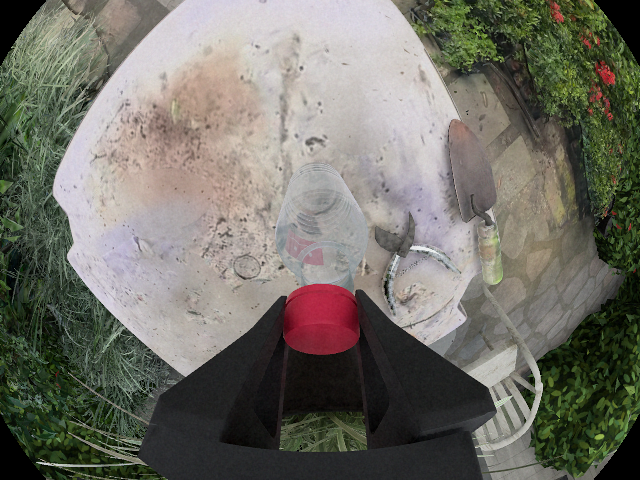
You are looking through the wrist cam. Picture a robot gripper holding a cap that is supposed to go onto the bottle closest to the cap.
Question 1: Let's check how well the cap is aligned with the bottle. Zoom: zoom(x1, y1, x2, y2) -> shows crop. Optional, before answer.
zoom(240, 240, 360, 360)
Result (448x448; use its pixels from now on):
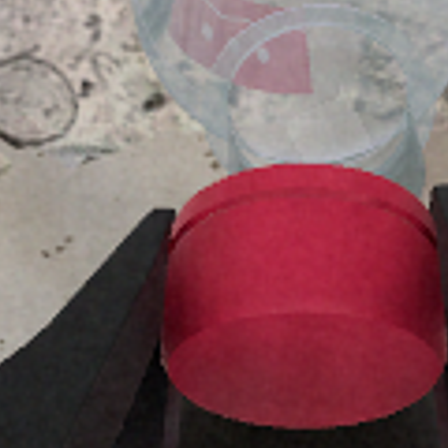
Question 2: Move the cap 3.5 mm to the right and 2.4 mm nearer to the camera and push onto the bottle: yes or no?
No. Tilt the cap's tail end 3.8 degrees to the right and 15.0 degrees nearer to the camera, pivoting on its leading end. Then make that move, and guide it straight on.
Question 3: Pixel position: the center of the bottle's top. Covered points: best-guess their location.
(327, 182)
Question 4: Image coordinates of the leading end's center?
(304, 244)
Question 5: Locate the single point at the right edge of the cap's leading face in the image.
(437, 238)
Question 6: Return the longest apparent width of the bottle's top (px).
198 px
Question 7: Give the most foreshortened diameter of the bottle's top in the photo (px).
156 px
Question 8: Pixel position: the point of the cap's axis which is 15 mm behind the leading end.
(304, 355)
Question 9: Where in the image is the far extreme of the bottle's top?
(333, 255)
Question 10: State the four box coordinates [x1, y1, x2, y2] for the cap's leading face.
[171, 162, 437, 310]
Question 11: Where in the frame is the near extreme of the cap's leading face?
(292, 162)
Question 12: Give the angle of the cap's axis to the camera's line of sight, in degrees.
56.3 degrees
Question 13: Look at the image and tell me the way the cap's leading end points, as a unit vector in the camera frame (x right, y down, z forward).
[0.01, -0.66, 0.75]
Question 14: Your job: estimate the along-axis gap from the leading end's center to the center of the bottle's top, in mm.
8.9 mm
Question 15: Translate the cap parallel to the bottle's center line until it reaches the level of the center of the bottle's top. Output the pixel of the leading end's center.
(301, 199)
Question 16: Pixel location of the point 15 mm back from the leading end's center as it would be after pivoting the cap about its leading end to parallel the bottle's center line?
(310, 335)
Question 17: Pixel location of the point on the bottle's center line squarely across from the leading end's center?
(332, 227)
